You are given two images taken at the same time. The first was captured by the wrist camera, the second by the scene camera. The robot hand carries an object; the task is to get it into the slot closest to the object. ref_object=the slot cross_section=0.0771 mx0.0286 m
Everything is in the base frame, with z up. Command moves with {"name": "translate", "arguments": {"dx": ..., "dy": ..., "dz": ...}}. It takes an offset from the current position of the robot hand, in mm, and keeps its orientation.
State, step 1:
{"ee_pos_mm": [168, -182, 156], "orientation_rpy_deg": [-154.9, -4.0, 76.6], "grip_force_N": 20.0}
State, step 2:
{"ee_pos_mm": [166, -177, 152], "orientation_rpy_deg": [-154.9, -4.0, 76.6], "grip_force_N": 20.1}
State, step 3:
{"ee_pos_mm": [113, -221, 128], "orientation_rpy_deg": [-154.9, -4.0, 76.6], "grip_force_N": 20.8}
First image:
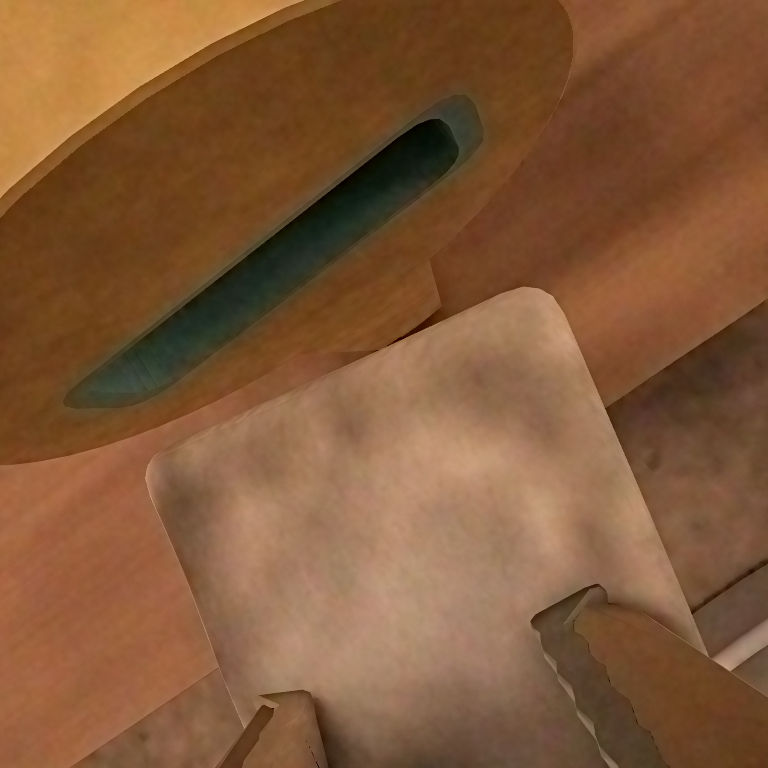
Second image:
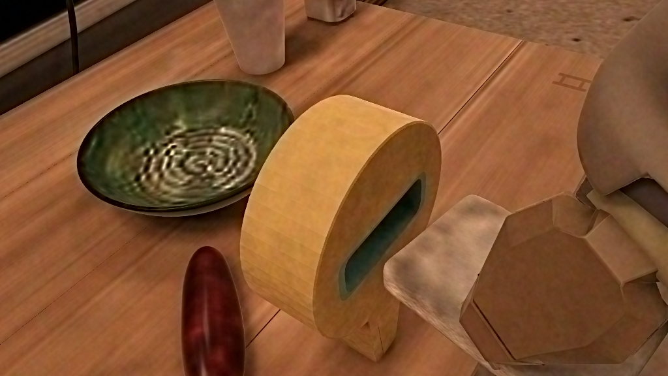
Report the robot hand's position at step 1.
[168, -182, 156]

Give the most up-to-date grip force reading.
20.8 N
